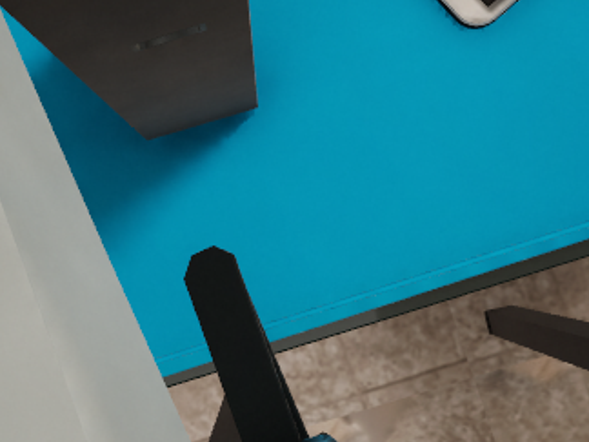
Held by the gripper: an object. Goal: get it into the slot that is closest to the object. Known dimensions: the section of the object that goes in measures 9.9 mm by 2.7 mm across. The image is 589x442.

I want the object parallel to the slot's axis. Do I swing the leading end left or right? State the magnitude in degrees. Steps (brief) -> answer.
Leading end at [204, 248]
20 mm back along its center line: [249, 365]
If it were straight, that would be at [236, 368]
The difference has a component of 12.5 px right
At about 6.29 px/mm, that's 12.5 / 6.29 = 2.0 mm
Its tail end leans asin(2.0 / 20) = 6° that way, so its leading end points left
Final answer: Right, 6 deg
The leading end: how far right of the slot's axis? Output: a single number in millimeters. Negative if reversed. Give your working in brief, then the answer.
Leading end at [204, 248], slot at [168, 38]
Gap along the axis ≈ 34.6 mm
Pushed straight in, it lands at [148, 44]
Its miss has a component of 20.8 px left
Scale that way ≈ 6.16 px/mm
Offset = 20.8 / 6.16 = 3.4 mm
Final answer: -3.4
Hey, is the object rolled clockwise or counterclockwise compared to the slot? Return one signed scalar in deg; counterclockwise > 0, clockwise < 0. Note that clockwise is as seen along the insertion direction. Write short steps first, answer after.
Across its leading end, its midline runs from [187, 256] to [221, 241]
Matched to the slot, that would run from [185, 256] to [222, 241]
So it's rolled about 16° counterclockwise
Final answer: 16
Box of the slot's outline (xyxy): [134, 24, 201, 50]
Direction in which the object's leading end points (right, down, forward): [-0.35, -0.93, 0.15]
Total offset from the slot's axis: 3.4 mm
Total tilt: 9 deg
